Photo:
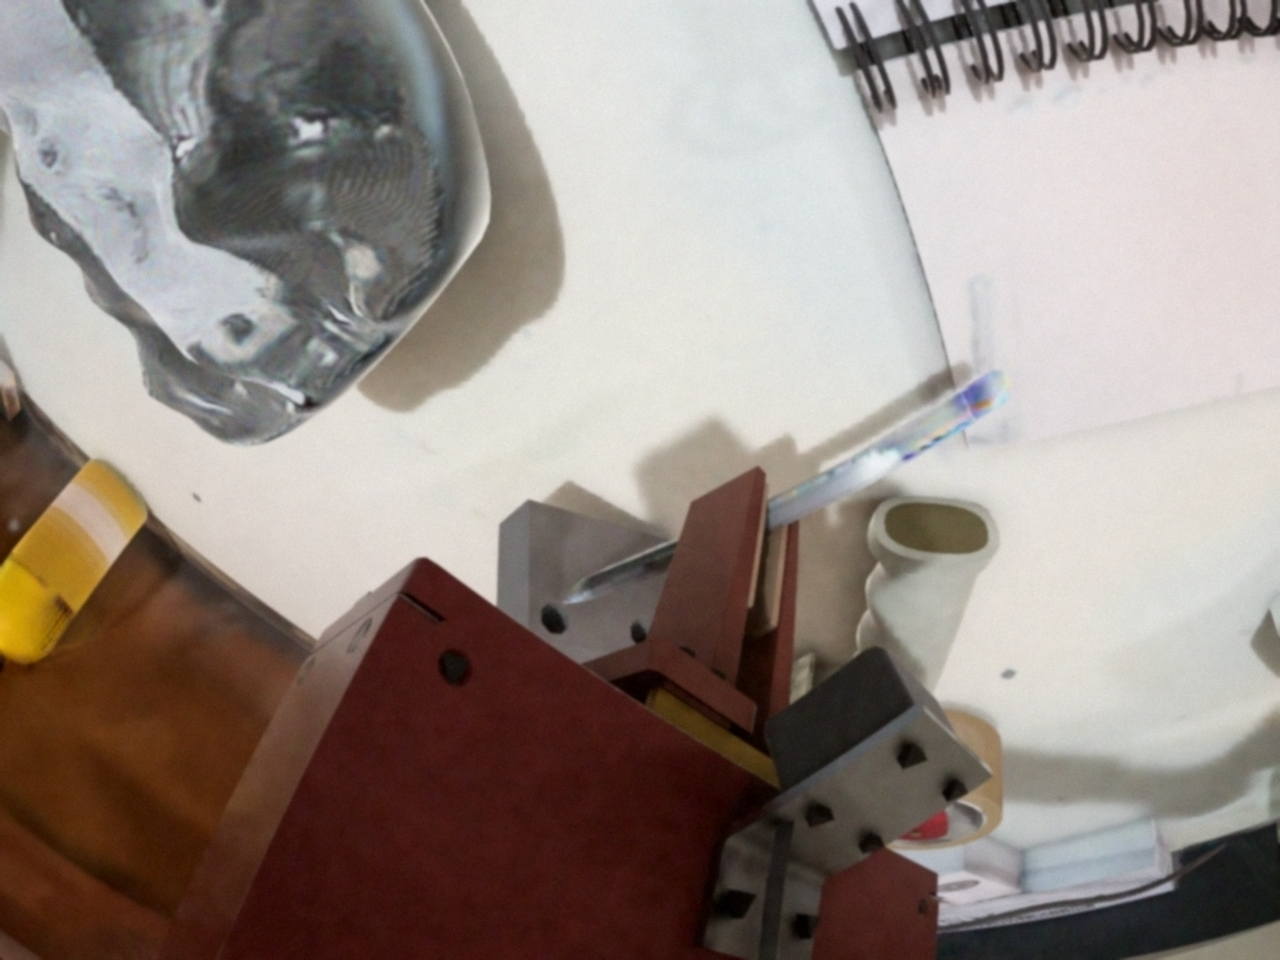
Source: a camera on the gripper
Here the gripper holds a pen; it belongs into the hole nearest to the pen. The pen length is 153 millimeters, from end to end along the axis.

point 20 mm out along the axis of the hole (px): (588, 600)
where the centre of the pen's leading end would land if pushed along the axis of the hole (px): (556, 604)
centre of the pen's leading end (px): (561, 601)
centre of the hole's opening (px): (555, 618)
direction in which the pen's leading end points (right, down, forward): [-0.68, 0.40, 0.61]
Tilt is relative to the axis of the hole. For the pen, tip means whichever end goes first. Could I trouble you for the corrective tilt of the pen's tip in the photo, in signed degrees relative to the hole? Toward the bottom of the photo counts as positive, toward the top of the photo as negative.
+4°
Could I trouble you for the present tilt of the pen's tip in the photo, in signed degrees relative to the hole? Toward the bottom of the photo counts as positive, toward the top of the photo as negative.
-4°
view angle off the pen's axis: 41°
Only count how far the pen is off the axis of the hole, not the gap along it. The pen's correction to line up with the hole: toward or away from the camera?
Toward
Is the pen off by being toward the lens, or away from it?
Away from the lens, 3.3 mm.
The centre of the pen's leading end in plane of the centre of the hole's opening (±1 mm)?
no
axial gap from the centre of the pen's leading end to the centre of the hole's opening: 3.6 mm
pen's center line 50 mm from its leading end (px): (667, 552)
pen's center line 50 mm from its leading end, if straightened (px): (656, 546)
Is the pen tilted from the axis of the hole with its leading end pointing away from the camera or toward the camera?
toward
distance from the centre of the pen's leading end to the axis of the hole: 5.2 mm
